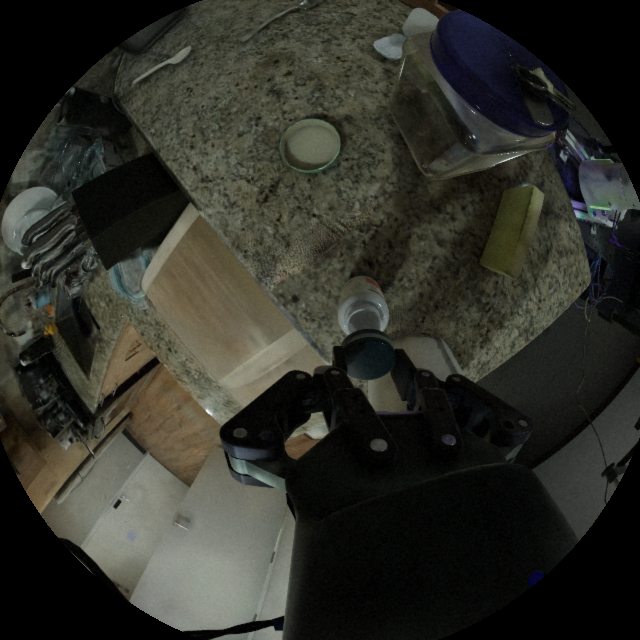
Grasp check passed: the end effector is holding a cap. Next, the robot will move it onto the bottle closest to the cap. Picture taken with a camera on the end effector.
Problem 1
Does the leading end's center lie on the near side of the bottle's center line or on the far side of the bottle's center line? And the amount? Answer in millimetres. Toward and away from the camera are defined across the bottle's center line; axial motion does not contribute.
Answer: Far side, 3.2 mm

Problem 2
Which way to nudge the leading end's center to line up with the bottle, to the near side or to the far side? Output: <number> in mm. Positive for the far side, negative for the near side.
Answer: -3.2

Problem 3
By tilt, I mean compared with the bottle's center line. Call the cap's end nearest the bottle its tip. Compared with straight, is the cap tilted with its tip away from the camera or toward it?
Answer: It's tilted with its tip toward the camera.

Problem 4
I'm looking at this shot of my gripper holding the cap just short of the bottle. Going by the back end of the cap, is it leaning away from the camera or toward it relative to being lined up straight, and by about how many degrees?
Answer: Away from the camera, 13.6°
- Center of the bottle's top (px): (364, 325)
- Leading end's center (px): (366, 350)
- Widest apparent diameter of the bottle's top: 36 px
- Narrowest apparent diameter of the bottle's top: 33 px
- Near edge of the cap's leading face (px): (365, 328)
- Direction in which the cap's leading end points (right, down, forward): [0.08, -0.57, 0.82]
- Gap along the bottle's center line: 38.1 mm
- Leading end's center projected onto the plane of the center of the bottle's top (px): (365, 329)
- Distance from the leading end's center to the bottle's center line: 3.2 mm
